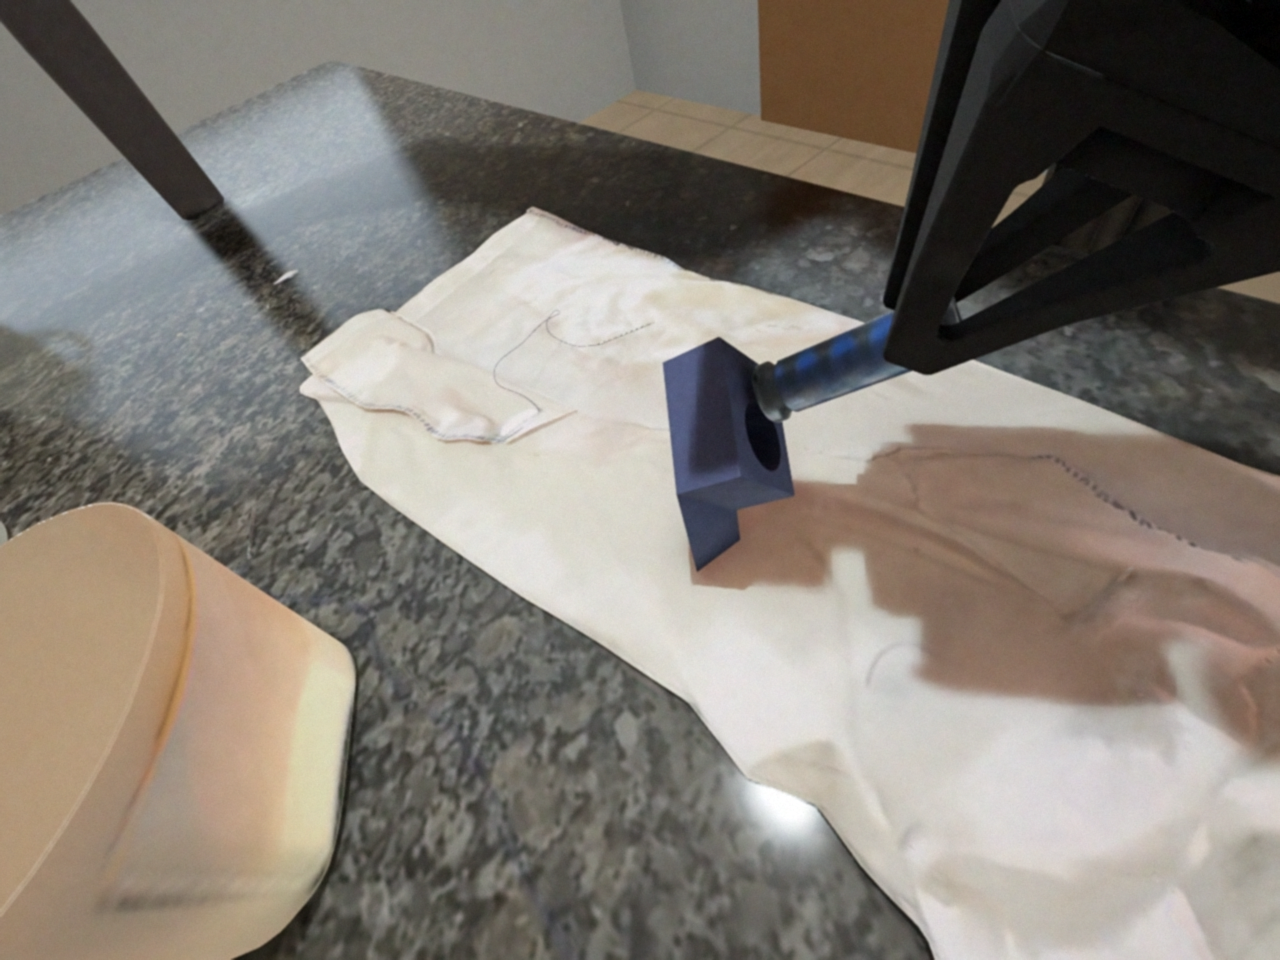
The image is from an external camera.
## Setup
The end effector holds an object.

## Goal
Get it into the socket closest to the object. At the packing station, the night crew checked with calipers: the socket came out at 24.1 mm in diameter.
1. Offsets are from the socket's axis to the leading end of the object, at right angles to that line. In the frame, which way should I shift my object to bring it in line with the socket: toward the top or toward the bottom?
bottom
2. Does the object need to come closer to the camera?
Yes.
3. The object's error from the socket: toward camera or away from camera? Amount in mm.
Away from camera, 6.7 mm.
